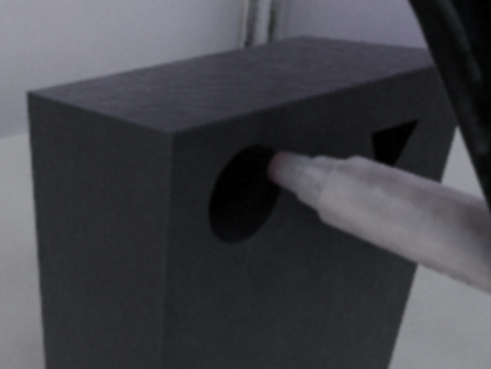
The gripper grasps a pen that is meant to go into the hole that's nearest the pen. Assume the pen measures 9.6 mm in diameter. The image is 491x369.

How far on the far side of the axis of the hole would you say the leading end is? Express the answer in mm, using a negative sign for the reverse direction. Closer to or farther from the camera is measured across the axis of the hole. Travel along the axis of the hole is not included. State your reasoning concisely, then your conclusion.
Leading end at [273, 164], hole at [246, 195]
Gap along the axis ≈ 1.0 mm
Pushed straight in, it lands at [268, 162]
Its miss has a component of 8.3 px farther from the camera
Scale that way ≈ 4.12 px/mm
Offset = 8.3 / 4.12 = 2.0 mm
Answer: 2.0

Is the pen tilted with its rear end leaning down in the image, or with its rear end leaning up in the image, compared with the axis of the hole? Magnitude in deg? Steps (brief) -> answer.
Leading end at [273, 164]
30 mm back along its center line: [462, 236]
If it were straight, that would be at [471, 221]
The difference has a component of 17.2 px down in the image
At about 9.12 px/mm, that's 17.2 / 9.12 = 1.9 mm
Its rear end leans asin(1.9 / 30) = 4° that way, so its leading end points up in the image
Answer: 4° down
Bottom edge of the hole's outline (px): [226, 243]
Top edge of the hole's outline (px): [266, 145]
